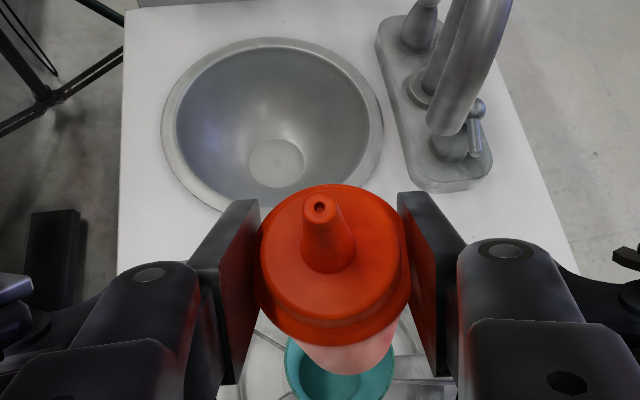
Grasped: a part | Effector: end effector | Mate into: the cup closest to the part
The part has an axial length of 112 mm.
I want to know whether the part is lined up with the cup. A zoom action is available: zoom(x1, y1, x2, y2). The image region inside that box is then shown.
zoom(200, 80, 520, 400)
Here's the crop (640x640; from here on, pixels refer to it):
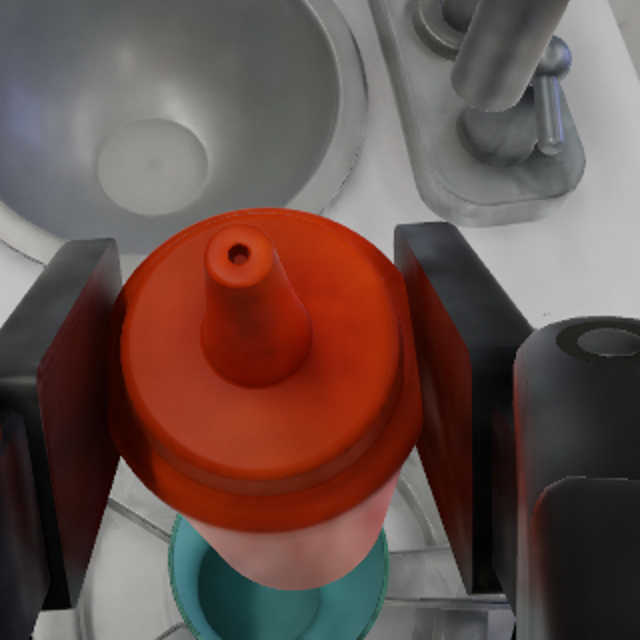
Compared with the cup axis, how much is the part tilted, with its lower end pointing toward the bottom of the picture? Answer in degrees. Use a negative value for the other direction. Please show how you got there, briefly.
Lower end at x=292, y=491
50 mm back along its center line: x=279, y=432
If it were straight, that would be at x=330, y=423
The difference has a component of 8.1 px toward the bottom of the picture
At about 7.13 px/mm, that's 8.1 / 7.13 = 1.1 mm
Its top leans asin(1.1 / 50) = 1° that way, so its lower end points toward the top of the picture
=> -1
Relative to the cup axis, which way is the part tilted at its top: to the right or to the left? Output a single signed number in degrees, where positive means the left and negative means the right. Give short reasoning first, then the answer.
Lower end at x=292, y=491
50 mm back along its center line: x=279, y=432
If it were straight, that would be at x=330, y=423
The difference has a component of 50.8 px to the left
At about 7.18 px/mm, that's 50.8 / 7.18 = 7.1 mm
Its top leans asin(7.1 / 50) = 8° that way, so its lower end points to the right
=> 8
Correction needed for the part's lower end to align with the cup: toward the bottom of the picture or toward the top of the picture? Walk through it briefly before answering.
Lower end at x=292, y=491, cup at x=279, y=556
Gap along the axis ≈ 36.9 mm
Pushed straight in, it lands at x=275, y=522
Its miss has a component of 34.1 px toward the top of the picture
Scale that way ≈ 4.72 px/mm
Offset = 34.1 / 4.72 = 7.2 mm
=> Down
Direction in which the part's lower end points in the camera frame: [0.09, 0.41, 0.91]
